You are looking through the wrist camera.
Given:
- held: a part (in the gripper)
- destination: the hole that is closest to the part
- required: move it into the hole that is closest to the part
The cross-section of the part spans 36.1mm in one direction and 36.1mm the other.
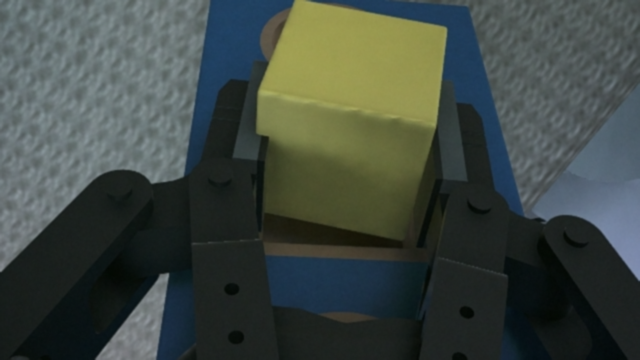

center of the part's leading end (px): (340, 173)
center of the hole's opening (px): (338, 186)
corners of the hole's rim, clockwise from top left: (267, 131), (404, 139), (419, 249), (262, 242)
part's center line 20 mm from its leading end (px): (350, 113)
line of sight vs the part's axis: 45.1°
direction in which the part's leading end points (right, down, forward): [-0.09, 0.69, 0.72]
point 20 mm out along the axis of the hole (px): (348, 129)
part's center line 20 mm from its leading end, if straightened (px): (350, 114)
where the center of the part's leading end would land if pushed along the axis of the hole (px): (339, 180)
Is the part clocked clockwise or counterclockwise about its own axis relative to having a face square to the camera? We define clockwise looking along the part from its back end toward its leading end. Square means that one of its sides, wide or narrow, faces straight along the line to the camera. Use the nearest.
clockwise
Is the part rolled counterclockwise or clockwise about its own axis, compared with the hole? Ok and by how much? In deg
11.9° clockwise
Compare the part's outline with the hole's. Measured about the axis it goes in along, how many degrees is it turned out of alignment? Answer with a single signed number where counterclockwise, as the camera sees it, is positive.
-11.9 degrees
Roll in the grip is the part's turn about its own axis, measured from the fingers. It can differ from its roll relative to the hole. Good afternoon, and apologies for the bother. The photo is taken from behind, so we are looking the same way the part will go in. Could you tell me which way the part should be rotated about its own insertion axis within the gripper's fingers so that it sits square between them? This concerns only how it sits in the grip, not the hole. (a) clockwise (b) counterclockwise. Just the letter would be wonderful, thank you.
b
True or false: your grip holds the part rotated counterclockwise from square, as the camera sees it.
False
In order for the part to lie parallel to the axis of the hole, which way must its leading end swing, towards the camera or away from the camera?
away
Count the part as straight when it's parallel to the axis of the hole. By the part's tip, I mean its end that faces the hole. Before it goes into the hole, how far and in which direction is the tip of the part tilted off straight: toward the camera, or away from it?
1.7° toward the camera
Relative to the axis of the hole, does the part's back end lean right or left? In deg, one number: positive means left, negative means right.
+0.4
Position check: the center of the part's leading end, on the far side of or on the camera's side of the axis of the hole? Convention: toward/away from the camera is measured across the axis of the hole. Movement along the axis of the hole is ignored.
far side
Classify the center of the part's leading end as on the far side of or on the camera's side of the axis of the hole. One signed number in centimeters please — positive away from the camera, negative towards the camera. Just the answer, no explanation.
+0.21
